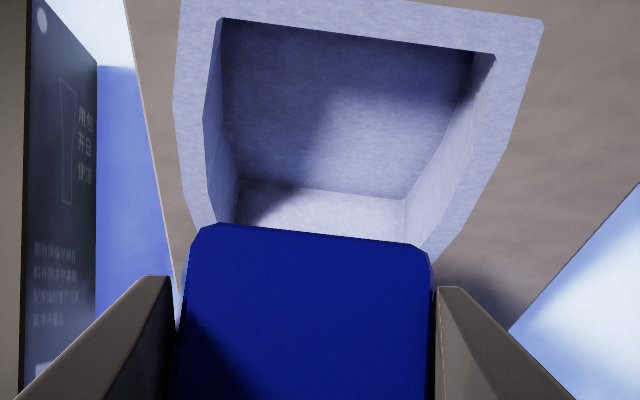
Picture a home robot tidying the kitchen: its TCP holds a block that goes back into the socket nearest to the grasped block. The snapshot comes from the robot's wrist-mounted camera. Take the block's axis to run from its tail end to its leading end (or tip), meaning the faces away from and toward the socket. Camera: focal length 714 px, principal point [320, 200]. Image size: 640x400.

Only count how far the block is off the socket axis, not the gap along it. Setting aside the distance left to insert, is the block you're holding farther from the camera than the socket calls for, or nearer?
Farther
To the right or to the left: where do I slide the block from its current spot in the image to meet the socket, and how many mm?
To the right, 3.1 mm
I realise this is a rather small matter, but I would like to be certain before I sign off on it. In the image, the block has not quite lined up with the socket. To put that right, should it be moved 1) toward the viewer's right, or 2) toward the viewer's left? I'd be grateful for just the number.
1
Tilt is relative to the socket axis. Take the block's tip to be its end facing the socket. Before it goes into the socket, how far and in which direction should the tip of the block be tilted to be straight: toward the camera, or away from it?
16° away from the camera
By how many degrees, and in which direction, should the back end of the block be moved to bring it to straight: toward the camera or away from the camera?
16°, toward the camera
